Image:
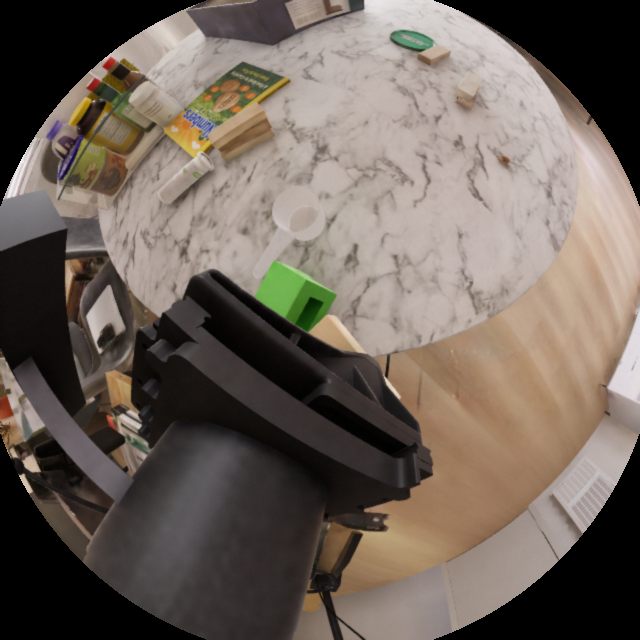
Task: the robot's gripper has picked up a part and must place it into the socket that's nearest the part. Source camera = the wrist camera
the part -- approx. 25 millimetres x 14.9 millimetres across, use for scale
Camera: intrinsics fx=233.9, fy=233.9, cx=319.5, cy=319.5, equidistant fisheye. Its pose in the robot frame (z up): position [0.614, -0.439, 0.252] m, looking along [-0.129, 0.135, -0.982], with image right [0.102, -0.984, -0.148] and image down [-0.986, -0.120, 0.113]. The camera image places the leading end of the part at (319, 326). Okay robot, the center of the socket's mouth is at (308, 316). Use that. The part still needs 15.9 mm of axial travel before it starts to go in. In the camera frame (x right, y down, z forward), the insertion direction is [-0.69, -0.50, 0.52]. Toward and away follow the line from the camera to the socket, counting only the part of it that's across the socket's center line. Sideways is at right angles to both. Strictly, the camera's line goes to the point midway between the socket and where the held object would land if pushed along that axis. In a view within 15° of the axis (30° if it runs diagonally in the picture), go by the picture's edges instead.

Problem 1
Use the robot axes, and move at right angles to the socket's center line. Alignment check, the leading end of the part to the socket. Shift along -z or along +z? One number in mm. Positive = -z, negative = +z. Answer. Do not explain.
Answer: +3.6
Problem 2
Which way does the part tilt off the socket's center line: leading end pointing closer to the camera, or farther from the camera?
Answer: closer
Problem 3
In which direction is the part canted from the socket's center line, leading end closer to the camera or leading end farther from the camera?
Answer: closer
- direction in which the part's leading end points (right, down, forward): [-0.58, -0.74, 0.33]
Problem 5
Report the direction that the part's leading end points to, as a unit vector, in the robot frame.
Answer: [0.63, 0.71, -0.32]
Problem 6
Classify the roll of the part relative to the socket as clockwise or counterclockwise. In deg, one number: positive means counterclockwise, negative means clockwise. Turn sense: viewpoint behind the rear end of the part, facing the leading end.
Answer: +1
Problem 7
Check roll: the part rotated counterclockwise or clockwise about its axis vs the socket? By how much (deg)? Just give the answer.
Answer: counterclockwise, 1°
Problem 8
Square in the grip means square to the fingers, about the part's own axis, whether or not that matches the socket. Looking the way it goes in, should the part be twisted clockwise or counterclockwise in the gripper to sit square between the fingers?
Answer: It should be twisted counterclockwise in the gripper.
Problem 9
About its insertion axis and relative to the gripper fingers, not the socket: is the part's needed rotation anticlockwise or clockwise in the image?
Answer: anticlockwise
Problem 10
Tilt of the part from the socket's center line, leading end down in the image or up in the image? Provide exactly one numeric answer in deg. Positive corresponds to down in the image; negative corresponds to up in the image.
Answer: -15
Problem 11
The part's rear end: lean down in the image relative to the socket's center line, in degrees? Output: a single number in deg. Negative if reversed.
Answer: +15
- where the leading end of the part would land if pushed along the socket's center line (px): (304, 315)
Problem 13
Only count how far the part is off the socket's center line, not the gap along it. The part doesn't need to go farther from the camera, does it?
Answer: Yes, it does.
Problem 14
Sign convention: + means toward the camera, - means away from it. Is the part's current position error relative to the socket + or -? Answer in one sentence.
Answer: The error is +.
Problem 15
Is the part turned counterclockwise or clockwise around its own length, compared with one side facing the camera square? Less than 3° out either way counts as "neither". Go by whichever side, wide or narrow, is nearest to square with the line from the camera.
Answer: counterclockwise
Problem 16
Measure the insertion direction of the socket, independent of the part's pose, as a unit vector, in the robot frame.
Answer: [0.35, 0.81, -0.47]
